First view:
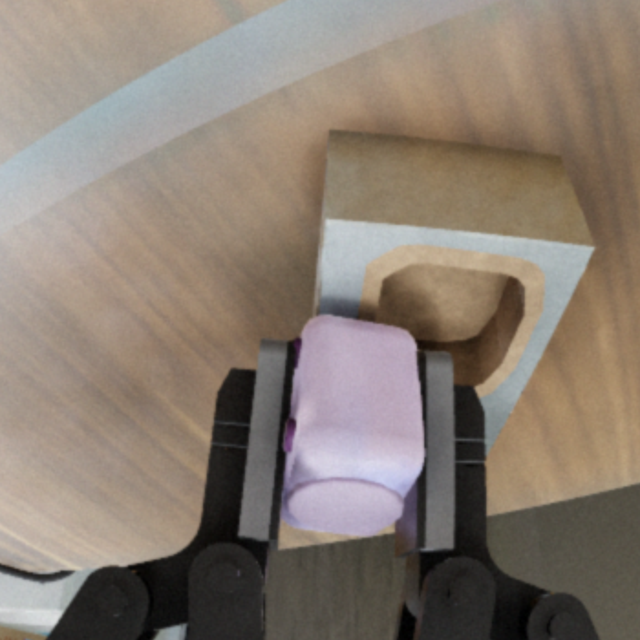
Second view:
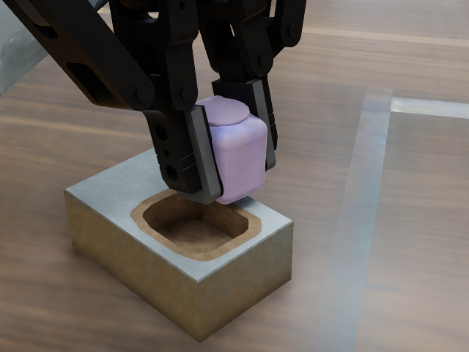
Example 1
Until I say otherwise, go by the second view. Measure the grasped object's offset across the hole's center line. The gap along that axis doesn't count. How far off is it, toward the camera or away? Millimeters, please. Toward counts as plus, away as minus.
-17.1 mm

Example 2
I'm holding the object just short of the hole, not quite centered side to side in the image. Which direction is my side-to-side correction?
Leftward.

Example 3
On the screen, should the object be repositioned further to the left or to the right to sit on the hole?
It should be repositioned further to the left.

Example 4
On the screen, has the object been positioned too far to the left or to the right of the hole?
It has been positioned too far to the right.

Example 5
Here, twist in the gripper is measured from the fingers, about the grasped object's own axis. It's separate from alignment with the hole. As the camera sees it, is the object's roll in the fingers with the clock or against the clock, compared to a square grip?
with the clock

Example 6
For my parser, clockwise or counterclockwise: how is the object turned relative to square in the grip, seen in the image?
clockwise
